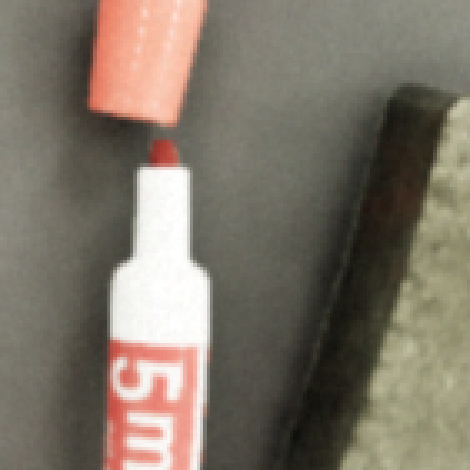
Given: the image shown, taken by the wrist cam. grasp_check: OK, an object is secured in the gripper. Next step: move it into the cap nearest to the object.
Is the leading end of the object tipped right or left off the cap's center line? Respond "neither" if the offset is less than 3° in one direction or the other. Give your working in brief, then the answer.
Leading end at (163, 139)
50 mm back along its center line: (155, 420)
If it were straight, that would be at (107, 405)
The difference has a component of 48.7 px right
At about 5.42 px/mm, that's 48.7 / 5.42 = 9.0 mm
Its back end leans asin(9.0 / 50) = 10° that way, so its leading end points left
Answer: Left

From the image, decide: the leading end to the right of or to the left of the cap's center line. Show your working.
Leading end at (163, 139), cap at (131, 117)
Gap along the axis ≈ 2.7 mm
Pushed straight in, it lands at (166, 124)
Its miss has a component of 35.4 px right
Scale that way ≈ 5.77 px/mm
Offset = 35.4 / 5.77 = 6.1 mm
Answer: Right
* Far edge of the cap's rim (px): (132, 118)
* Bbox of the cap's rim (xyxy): [93, 109, 169, 125]
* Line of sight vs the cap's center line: 89°
